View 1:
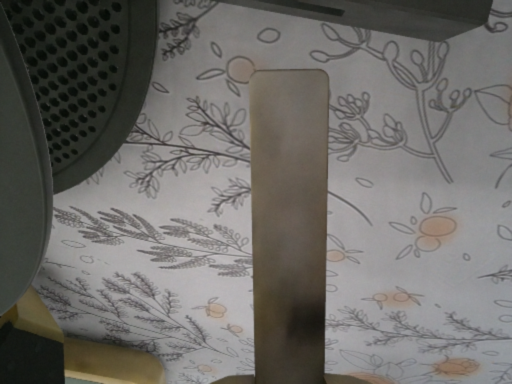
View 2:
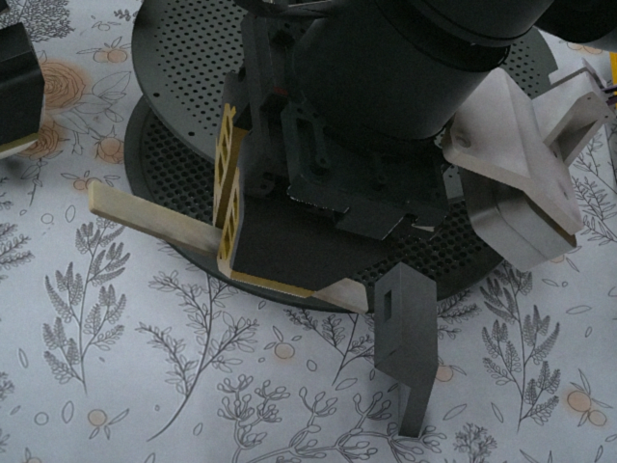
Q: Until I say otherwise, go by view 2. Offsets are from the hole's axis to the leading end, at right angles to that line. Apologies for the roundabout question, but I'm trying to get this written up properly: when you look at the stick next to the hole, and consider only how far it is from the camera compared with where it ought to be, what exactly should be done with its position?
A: Move it closer to the camera
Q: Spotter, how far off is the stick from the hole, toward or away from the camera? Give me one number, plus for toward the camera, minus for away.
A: -1.0 mm
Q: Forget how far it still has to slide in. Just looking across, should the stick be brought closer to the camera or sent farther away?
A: closer
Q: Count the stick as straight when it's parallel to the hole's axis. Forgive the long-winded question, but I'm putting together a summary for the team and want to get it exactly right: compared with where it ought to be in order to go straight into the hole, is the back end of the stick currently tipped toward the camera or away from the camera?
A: Toward
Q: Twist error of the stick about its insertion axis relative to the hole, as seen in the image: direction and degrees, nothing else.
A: clockwise 2°
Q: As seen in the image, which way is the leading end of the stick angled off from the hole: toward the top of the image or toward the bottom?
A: top
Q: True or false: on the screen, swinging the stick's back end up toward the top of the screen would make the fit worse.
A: False
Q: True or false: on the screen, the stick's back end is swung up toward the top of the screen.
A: False
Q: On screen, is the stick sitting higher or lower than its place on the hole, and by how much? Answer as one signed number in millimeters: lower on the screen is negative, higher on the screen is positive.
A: -2.6 mm
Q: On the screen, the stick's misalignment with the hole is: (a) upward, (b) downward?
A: (b) downward
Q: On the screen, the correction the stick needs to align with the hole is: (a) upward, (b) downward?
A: (a) upward
